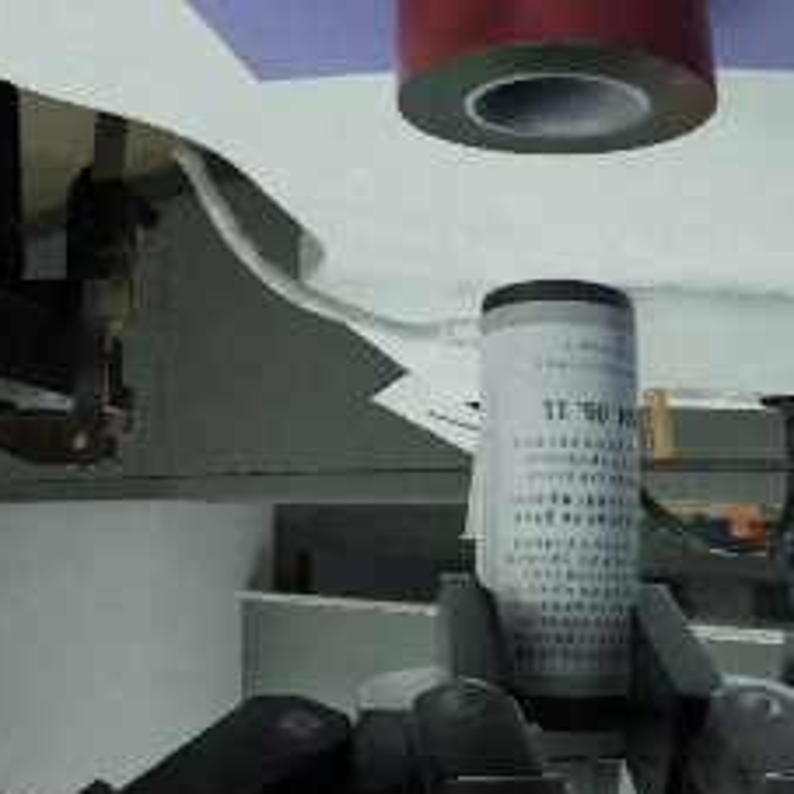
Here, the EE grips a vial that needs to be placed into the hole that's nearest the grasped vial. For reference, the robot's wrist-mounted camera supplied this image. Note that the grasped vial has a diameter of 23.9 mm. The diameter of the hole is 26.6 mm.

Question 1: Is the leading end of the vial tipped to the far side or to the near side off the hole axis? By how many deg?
Far side, 5 degrees
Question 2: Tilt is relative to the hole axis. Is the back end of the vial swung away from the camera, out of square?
No
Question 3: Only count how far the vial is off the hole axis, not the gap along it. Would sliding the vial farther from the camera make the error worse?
No
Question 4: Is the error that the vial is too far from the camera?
No
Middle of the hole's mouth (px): [557, 107]
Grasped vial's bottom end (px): [558, 297]
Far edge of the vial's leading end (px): [558, 317]
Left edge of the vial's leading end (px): [481, 297]
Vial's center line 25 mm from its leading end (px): [558, 460]
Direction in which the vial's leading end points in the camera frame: [0.03, -1.00, -0.01]
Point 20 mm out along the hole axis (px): [560, 225]
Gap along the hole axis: 32.7 mm
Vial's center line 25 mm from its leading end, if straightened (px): [557, 461]
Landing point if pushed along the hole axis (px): [554, 97]
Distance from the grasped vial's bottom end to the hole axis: 4.8 mm
